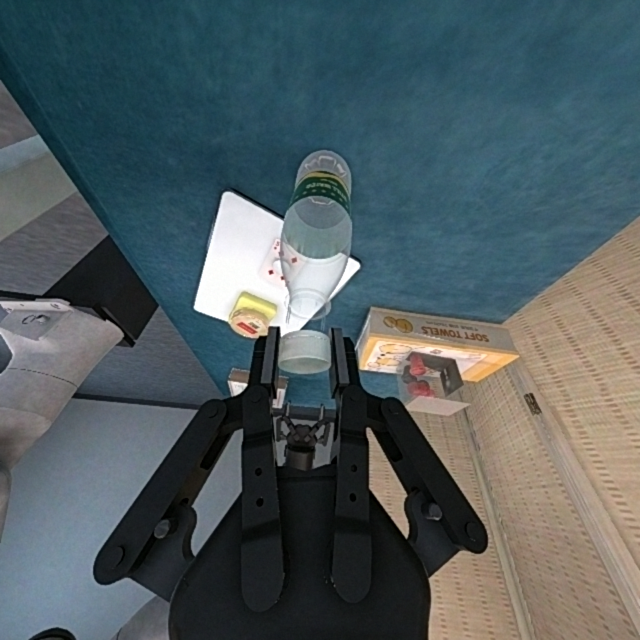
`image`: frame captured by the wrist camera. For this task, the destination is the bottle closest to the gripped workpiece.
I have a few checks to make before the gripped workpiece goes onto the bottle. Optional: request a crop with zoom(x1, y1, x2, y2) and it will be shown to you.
zoom(250, 300, 350, 400)
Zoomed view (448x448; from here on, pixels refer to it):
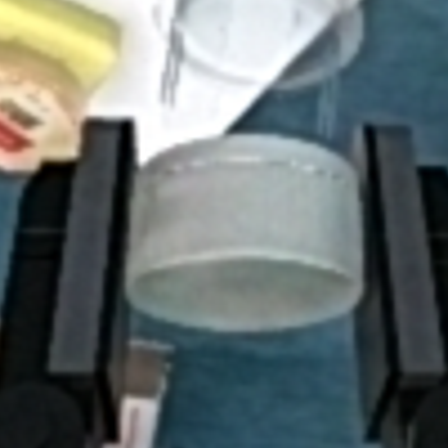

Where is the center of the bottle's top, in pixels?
(246, 119)

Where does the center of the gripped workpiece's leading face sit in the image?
(246, 182)

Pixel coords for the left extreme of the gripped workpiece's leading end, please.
(134, 179)

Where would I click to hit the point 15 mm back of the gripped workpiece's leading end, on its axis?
(245, 287)

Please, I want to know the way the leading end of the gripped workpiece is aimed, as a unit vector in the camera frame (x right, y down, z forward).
[-0.02, -0.87, 0.48]

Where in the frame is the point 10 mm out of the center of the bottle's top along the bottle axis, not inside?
(238, 180)

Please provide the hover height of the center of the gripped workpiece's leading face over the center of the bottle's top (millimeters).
7.4 mm

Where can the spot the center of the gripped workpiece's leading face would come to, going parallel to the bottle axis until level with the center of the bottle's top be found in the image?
(252, 138)

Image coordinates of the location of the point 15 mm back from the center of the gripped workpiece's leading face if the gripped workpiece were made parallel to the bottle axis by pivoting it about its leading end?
(234, 280)

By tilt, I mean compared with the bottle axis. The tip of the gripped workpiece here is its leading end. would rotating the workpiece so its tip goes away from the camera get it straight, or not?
yes

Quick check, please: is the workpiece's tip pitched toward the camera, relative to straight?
Yes

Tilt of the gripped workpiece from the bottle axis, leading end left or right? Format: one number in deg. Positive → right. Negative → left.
-6

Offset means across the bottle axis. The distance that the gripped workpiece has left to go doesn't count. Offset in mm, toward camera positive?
-4.5 mm
